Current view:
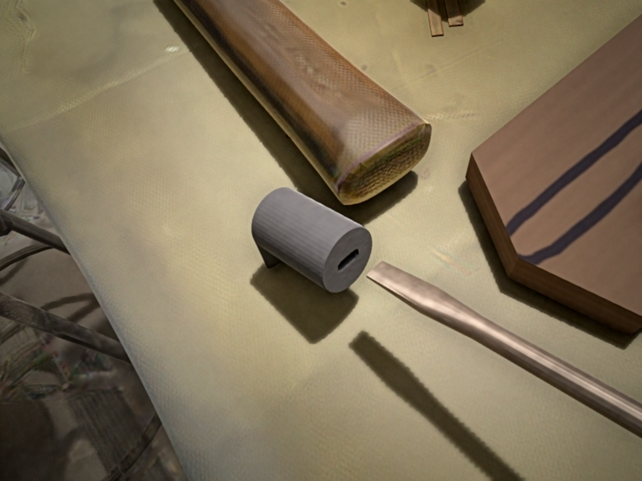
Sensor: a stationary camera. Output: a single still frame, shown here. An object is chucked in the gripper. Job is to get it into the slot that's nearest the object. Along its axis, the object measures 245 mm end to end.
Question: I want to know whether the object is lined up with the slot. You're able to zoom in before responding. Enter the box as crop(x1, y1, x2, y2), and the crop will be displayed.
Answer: crop(320, 190, 490, 360)
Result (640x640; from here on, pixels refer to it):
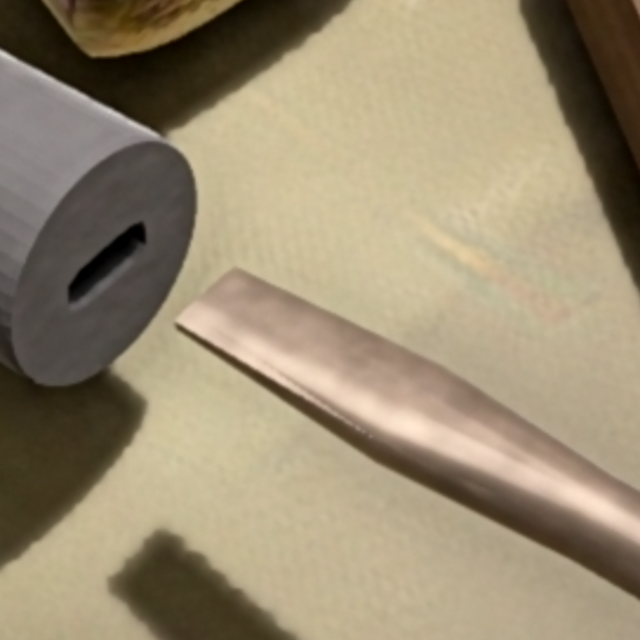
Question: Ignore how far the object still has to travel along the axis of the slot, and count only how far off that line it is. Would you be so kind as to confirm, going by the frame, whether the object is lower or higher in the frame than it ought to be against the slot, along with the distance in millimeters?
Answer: Higher, 2 mm
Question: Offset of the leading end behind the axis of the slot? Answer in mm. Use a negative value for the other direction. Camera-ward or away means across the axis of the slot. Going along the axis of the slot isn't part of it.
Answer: -1
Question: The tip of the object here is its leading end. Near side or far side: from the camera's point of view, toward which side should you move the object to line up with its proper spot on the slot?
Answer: Far side
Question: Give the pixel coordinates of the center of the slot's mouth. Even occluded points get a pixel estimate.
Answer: (107, 265)
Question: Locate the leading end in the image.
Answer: (206, 297)
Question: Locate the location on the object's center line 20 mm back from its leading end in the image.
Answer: (435, 428)
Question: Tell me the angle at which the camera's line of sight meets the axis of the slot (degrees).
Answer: 58
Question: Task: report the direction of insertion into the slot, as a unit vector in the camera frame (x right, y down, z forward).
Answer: [-0.70, -0.41, 0.58]
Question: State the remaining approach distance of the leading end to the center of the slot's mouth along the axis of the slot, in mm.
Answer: 9 mm
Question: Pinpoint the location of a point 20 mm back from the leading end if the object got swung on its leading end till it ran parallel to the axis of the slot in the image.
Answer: (434, 432)
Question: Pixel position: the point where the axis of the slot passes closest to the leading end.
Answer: (201, 321)
